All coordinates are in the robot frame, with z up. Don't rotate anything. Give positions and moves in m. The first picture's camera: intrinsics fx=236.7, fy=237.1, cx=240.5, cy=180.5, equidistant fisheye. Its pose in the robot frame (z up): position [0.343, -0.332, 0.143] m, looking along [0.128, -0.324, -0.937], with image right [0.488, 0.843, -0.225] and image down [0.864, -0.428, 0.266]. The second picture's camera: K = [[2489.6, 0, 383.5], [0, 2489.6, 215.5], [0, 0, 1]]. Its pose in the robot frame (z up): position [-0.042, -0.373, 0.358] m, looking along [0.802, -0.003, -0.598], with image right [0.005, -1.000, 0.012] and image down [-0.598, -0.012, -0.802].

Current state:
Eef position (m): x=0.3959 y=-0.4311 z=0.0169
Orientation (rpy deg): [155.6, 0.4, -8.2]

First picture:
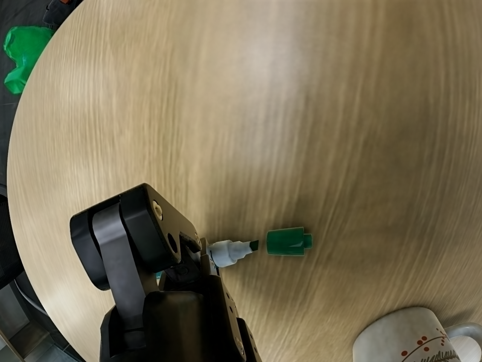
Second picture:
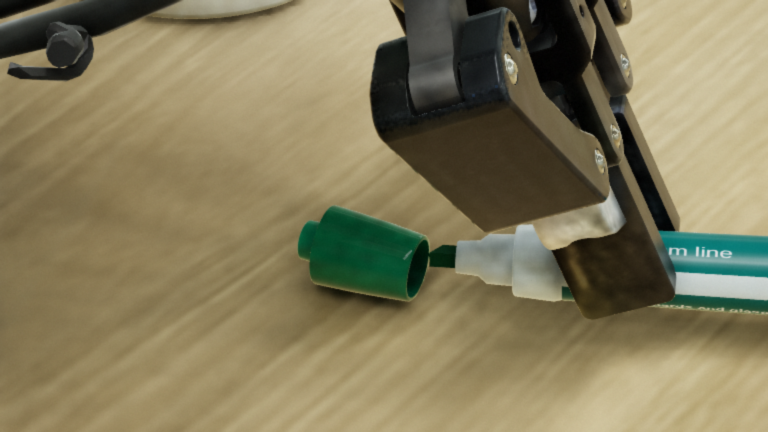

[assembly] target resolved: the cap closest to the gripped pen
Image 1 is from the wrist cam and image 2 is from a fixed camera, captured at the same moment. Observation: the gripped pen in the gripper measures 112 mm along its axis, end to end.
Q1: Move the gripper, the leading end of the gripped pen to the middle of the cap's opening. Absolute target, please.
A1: x=0.4013 y=-0.4286 z=0.0094
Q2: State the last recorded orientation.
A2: [155.6, 0.4, -8.2]
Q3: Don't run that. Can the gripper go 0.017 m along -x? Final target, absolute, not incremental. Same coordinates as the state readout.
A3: x=0.3789 y=-0.4311 z=0.0169
